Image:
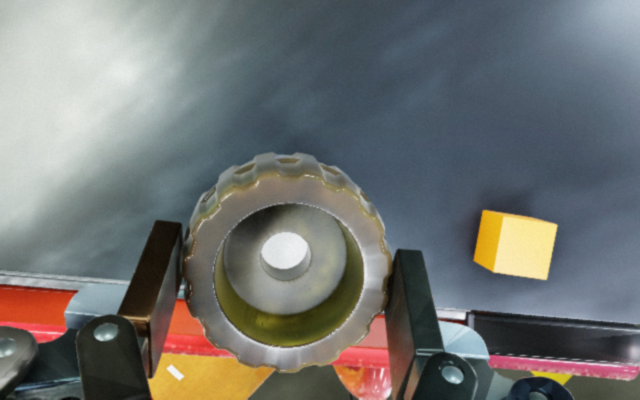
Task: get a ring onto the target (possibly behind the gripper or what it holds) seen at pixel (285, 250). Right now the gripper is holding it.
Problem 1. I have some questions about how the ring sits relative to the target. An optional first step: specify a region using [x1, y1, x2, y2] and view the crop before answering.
[140, 90, 420, 370]
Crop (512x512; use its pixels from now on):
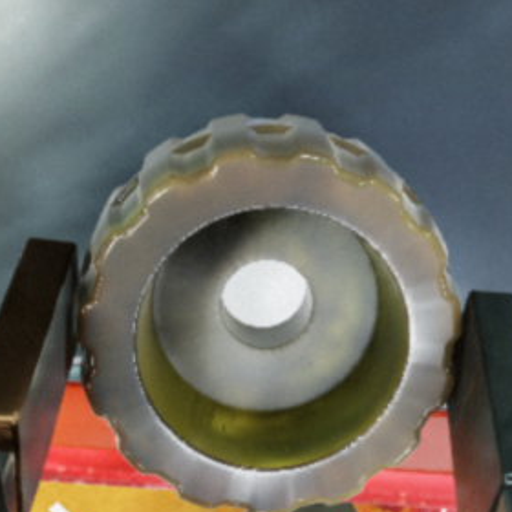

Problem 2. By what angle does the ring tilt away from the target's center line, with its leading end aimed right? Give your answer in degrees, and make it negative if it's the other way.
0

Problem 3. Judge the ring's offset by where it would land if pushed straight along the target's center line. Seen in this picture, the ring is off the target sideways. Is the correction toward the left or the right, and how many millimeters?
Toward the right, 0.6 mm

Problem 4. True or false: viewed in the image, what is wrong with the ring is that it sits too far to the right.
False

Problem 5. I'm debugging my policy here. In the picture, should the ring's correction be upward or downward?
Downward

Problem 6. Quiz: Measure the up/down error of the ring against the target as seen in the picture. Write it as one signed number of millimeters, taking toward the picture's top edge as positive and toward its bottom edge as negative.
+2.4 mm

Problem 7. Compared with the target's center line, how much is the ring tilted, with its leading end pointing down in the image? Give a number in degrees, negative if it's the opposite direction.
-4

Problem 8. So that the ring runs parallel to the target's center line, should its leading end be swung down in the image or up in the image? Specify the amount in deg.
Down, 4°
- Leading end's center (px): [262, 284]
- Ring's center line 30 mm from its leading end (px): [273, 338]
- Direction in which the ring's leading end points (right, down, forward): [-0.11, -0.19, 0.97]
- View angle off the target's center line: 12°
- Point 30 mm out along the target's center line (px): [276, 333]

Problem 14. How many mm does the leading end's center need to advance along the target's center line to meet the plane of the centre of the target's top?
Can't tell exactly from nearly end-on: probably 0 to 9 mm. A look from the side would help.
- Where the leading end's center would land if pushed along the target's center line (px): [261, 281]
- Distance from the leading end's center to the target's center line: 2.5 mm
